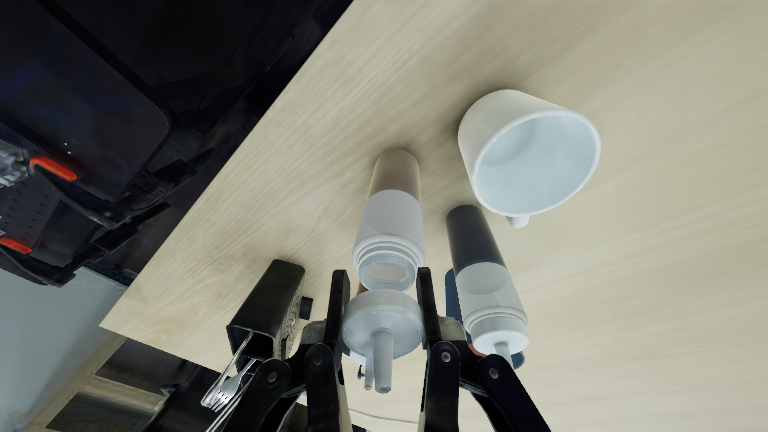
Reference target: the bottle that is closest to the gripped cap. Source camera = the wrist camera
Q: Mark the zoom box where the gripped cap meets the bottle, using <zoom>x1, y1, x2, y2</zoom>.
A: <zoom>310, 220, 520, 430</zoom>
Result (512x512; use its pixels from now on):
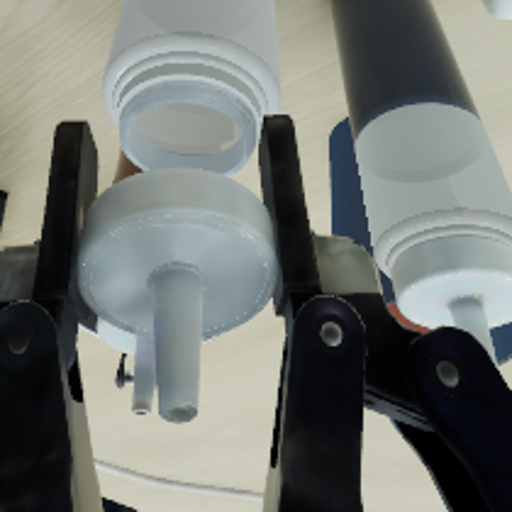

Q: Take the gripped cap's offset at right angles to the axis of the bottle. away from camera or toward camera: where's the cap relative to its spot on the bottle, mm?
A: toward camera, 4.1 mm

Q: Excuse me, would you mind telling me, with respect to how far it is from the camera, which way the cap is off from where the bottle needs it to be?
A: Too near the camera

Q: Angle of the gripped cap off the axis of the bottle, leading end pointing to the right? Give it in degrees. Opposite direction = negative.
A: -5

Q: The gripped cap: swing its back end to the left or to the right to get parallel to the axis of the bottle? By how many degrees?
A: 5 degrees left

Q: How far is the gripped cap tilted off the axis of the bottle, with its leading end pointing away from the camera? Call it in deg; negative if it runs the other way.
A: 10

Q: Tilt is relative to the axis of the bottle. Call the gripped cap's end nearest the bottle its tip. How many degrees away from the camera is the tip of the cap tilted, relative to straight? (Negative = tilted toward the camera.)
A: 10°

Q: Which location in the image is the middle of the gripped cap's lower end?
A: (177, 236)

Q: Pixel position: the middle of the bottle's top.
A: (186, 144)

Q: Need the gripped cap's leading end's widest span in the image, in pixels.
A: 191

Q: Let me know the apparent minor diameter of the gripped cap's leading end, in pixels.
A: 129

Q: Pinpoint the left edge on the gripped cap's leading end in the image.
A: (81, 232)

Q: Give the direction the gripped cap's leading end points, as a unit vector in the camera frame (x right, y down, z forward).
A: [-0.01, -0.47, 0.88]

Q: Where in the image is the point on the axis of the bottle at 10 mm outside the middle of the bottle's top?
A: (182, 178)

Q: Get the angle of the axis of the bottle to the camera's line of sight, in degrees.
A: 52

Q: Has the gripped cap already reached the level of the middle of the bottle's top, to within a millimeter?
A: No

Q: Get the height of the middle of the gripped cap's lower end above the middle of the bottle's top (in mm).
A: 26.8

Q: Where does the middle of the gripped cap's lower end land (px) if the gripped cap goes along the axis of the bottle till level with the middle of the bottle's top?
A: (187, 133)

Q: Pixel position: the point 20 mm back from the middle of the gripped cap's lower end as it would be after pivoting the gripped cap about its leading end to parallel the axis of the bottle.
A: (167, 339)
